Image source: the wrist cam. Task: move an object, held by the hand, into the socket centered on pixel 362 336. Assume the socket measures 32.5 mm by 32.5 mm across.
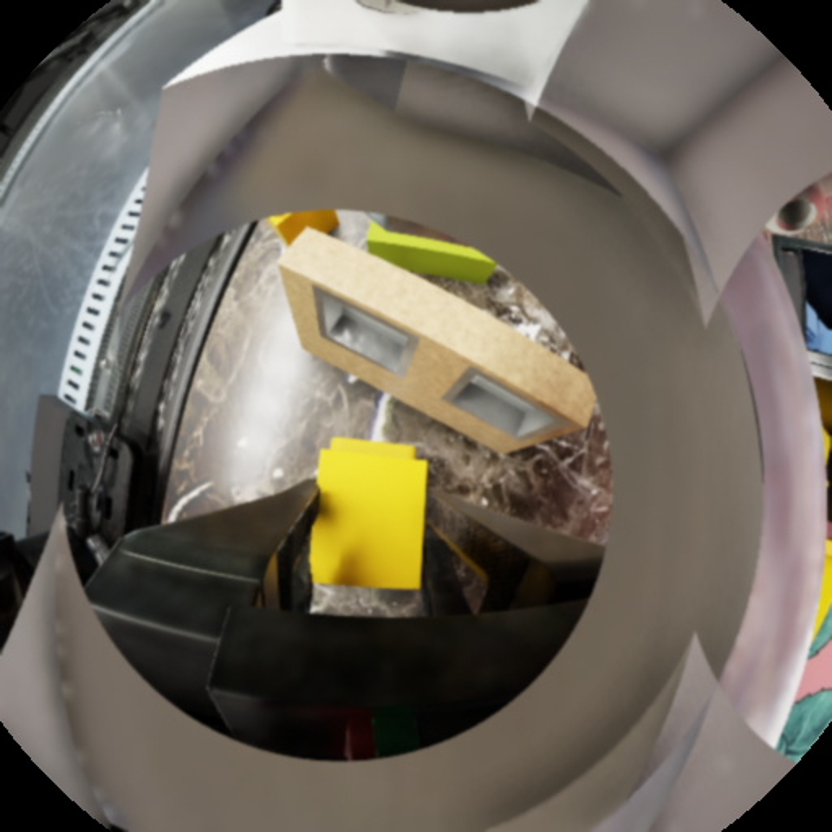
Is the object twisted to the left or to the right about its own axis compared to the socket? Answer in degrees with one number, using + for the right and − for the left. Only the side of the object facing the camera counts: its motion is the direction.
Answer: 1.6

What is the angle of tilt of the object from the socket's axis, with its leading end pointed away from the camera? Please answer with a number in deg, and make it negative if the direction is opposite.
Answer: 7.8

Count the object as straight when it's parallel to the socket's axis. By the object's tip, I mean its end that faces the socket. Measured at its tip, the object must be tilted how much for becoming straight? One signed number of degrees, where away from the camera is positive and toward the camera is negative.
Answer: -7.8°

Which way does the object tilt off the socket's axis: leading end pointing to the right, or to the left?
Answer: Left

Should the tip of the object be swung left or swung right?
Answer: It should be swung right.
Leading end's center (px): (370, 450)
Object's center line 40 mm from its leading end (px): (361, 570)
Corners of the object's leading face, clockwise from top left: (331, 435), (418, 446), (402, 461), (331, 453)
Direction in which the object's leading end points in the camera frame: [0.06, -0.95, 0.32]

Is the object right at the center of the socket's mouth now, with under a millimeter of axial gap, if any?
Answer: No
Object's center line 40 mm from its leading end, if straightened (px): (316, 556)
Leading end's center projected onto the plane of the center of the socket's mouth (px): (416, 363)
